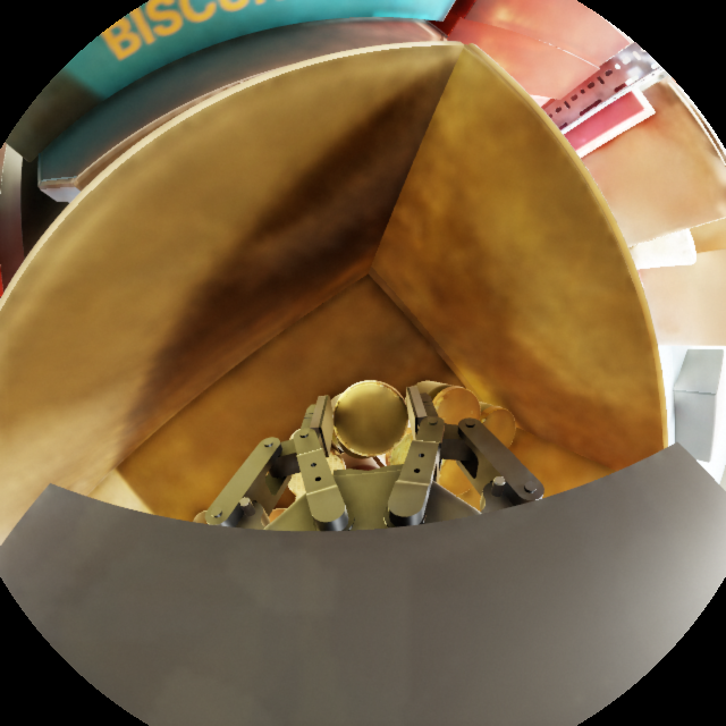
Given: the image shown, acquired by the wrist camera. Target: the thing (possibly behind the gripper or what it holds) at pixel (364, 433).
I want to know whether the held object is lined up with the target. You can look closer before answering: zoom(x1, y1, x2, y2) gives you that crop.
zoom(260, 330, 430, 500)
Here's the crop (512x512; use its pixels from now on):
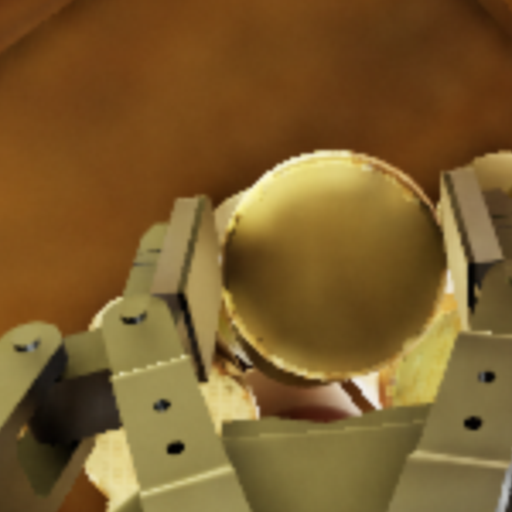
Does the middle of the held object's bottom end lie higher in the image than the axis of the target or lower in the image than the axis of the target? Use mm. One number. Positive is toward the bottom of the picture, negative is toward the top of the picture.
-20
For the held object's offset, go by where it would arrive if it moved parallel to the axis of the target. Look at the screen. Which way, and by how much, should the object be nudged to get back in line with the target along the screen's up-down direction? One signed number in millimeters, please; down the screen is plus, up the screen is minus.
+20 mm
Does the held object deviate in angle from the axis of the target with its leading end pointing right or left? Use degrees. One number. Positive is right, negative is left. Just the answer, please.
+16
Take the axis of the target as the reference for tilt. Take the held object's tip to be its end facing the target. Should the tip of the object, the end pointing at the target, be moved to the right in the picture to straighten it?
No
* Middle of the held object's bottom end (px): (334, 264)
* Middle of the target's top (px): (314, 312)
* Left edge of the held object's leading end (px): (222, 264)
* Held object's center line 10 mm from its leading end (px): (333, 270)
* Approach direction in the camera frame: [-0.22, -0.03, 0.98]
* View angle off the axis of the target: 20 degrees
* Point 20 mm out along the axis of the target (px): (332, 333)
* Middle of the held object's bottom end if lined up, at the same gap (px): (345, 348)
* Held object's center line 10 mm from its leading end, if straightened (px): (346, 273)
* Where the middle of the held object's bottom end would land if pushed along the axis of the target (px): (304, 238)
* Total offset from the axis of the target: 20 mm
